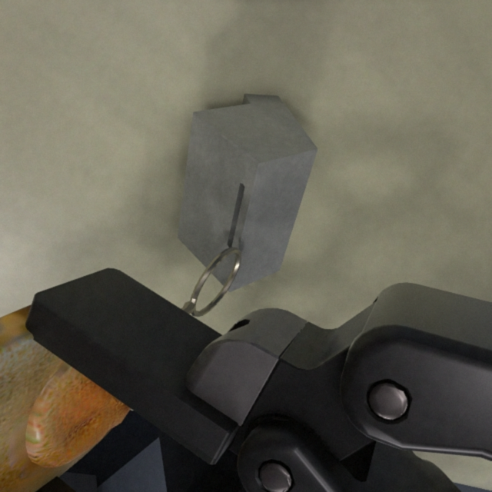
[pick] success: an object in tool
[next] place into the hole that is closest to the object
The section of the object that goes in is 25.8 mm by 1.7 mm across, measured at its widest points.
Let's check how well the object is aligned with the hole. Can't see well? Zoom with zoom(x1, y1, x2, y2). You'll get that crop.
zoom(30, 130, 320, 420)
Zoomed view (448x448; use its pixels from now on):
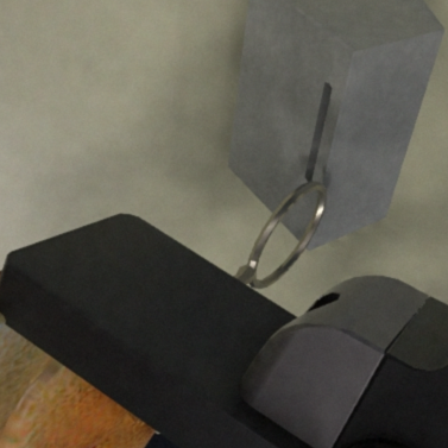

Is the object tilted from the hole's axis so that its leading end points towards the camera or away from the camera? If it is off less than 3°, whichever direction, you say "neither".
Away

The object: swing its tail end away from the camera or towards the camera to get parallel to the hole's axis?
Away

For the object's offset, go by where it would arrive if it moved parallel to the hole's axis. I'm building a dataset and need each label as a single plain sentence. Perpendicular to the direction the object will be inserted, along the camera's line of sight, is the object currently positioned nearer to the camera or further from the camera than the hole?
It is positioned further from the camera.

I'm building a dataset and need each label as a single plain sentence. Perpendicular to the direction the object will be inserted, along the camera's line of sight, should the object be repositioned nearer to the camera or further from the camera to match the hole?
It should be repositioned nearer to the camera.

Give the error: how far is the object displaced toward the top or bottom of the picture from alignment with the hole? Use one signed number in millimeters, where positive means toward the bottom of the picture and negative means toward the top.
+17.6 mm

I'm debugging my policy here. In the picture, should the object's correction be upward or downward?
Upward

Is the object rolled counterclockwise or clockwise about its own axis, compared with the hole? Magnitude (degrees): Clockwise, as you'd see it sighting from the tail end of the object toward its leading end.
1° counterclockwise
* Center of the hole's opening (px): [317, 135]
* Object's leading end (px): [317, 220]
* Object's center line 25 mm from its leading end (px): [256, 251]
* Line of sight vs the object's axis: 32°
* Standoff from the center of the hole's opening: 2.7 mm
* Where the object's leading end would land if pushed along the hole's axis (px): [326, 216]
